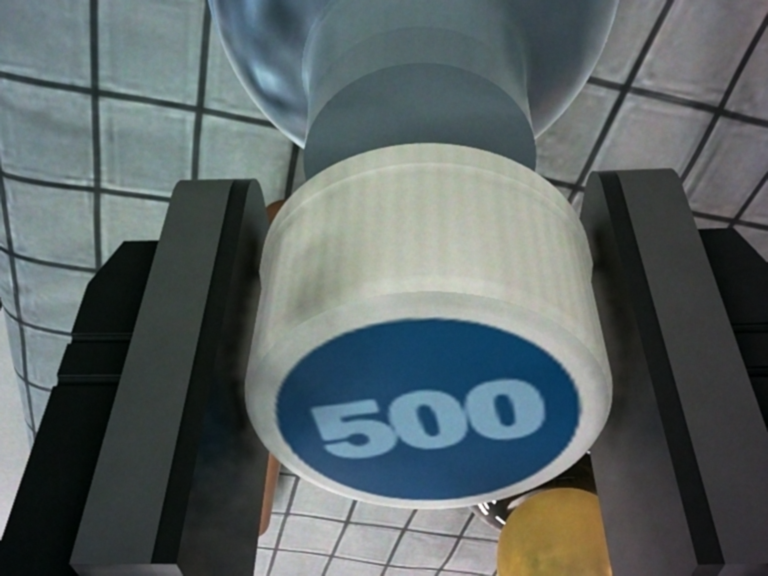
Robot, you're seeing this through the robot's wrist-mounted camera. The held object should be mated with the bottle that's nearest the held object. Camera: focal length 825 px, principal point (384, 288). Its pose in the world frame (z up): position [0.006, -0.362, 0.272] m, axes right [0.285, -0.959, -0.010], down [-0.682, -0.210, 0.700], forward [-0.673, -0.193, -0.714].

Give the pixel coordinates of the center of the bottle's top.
(419, 167)

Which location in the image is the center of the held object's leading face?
(424, 275)

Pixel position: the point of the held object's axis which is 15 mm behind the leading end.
(426, 400)

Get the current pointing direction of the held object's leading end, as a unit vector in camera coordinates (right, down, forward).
[0.02, -0.71, 0.71]

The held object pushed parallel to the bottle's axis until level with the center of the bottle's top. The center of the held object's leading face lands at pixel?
(421, 182)

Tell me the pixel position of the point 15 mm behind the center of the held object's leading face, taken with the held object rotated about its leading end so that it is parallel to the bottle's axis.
(429, 399)

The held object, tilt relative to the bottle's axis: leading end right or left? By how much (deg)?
right, 0.8°

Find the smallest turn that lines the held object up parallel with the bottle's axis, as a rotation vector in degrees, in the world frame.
[1, 1, 0]

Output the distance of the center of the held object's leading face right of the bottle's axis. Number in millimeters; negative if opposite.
0.2

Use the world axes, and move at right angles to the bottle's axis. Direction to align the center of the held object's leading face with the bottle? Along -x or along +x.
+x

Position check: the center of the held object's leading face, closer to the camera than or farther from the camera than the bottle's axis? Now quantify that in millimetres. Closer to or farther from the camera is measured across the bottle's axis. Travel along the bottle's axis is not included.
farther, 2.0 mm

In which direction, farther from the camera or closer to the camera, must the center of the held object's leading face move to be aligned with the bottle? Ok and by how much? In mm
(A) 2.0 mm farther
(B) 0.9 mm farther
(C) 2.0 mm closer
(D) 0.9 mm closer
C

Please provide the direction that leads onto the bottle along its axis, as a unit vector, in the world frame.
[0.00, 0.00, -1.00]

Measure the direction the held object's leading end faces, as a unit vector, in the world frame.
[0.01, -0.01, -1.00]
